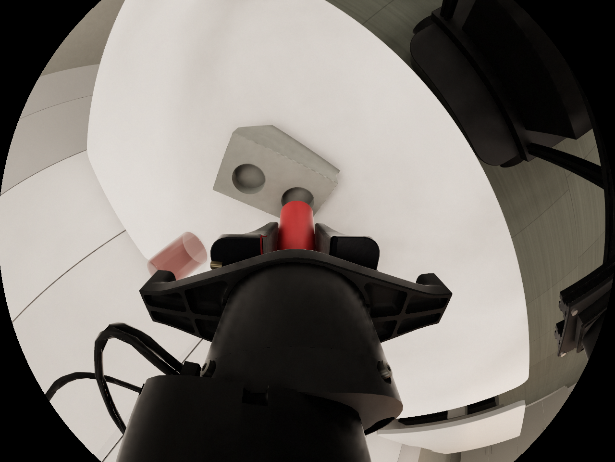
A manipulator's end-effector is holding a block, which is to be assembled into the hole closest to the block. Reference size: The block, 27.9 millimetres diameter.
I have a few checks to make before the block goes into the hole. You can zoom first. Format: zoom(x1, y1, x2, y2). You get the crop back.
zoom(250, 160, 350, 260)
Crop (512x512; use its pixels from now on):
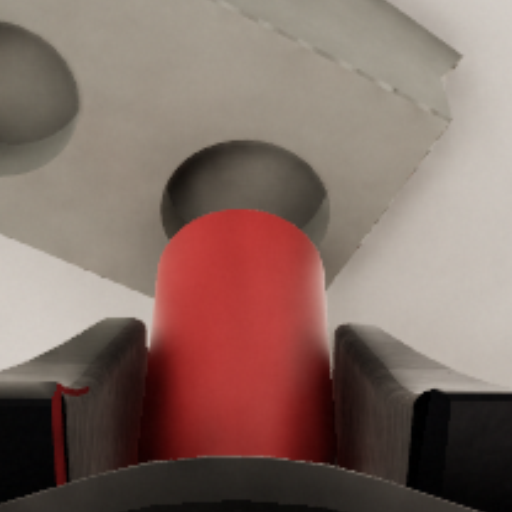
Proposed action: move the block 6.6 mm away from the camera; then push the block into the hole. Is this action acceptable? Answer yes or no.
No. That move goes the wrong way. Move the block 6.6 mm toward the camera. Then push it straight in.
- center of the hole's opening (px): (245, 213)
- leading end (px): (240, 276)
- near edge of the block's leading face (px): (243, 206)
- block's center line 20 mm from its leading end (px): (239, 354)
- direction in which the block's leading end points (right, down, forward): [-0.03, -0.66, 0.75]
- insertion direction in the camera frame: [-0.01, -0.66, 0.75]
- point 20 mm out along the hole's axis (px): (242, 283)
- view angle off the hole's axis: 33 degrees
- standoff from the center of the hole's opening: 9.3 mm
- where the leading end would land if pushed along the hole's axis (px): (242, 245)
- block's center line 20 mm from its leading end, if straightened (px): (237, 354)
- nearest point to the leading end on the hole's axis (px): (243, 244)
